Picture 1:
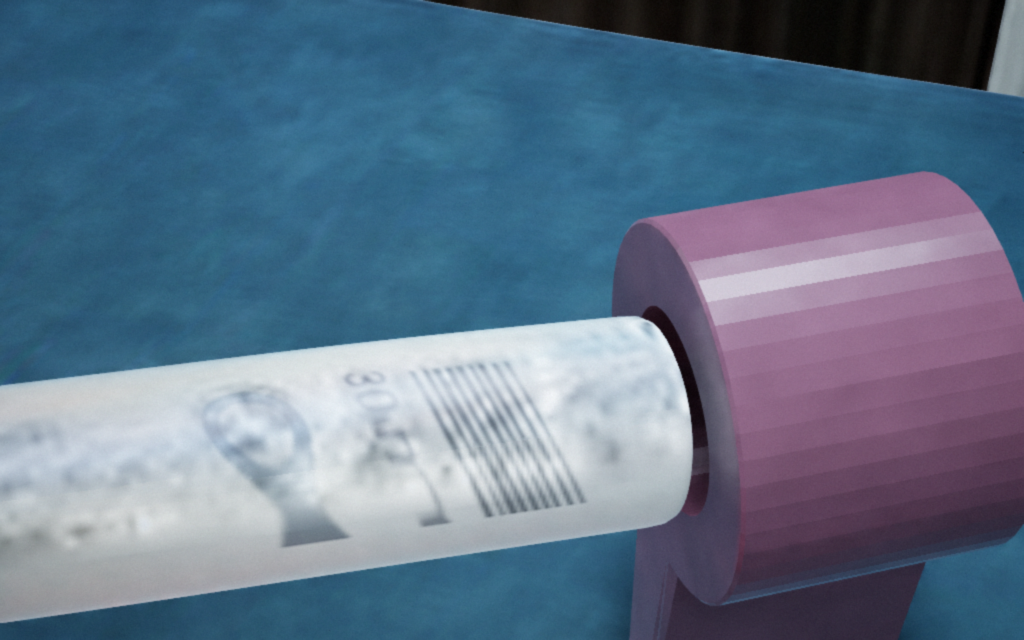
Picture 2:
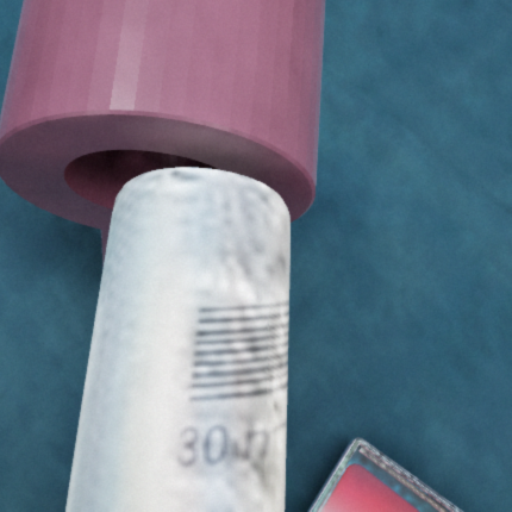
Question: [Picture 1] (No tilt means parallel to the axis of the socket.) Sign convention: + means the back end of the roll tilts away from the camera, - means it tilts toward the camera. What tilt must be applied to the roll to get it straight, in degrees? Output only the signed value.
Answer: +4

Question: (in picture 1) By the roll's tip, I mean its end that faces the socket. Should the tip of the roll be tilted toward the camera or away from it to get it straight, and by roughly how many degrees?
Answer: Toward the camera, 4°

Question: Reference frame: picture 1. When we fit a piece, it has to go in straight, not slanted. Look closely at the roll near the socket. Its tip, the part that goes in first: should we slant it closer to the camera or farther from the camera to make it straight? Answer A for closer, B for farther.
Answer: A

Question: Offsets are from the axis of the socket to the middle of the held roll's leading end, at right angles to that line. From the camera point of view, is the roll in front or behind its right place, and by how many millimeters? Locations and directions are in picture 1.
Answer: In front, 14.7 mm

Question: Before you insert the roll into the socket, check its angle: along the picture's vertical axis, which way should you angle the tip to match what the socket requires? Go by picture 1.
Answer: Up
